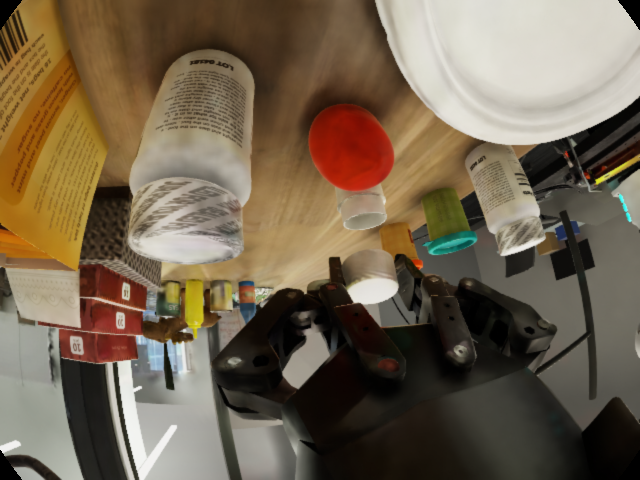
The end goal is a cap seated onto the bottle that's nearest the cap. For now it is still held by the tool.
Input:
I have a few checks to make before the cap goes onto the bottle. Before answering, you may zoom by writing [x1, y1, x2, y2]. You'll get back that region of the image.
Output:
[280, 190, 420, 330]
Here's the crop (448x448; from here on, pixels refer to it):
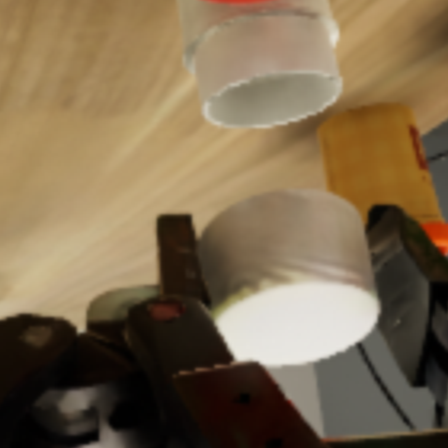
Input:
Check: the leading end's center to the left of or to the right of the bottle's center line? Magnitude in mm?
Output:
3 mm left
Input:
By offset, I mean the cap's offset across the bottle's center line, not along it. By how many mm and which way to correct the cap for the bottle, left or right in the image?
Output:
3 mm right
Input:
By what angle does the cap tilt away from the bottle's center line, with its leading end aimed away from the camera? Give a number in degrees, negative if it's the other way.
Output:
21
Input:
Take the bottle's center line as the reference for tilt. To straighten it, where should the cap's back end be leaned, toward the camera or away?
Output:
It should be leaned away from the camera.
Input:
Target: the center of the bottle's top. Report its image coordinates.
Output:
[272, 102]
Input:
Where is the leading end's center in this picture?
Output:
[281, 240]
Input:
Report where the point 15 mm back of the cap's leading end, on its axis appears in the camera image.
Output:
[291, 306]
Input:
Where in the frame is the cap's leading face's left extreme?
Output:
[198, 255]
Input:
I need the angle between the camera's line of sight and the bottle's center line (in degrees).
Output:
69
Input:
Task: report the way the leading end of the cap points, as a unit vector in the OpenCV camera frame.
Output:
[-0.03, -0.76, 0.64]
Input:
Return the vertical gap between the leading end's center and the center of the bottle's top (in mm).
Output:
29
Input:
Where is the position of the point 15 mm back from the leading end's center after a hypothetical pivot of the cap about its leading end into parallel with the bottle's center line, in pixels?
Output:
[293, 315]
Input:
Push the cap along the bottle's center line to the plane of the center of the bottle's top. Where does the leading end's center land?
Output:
[257, 105]
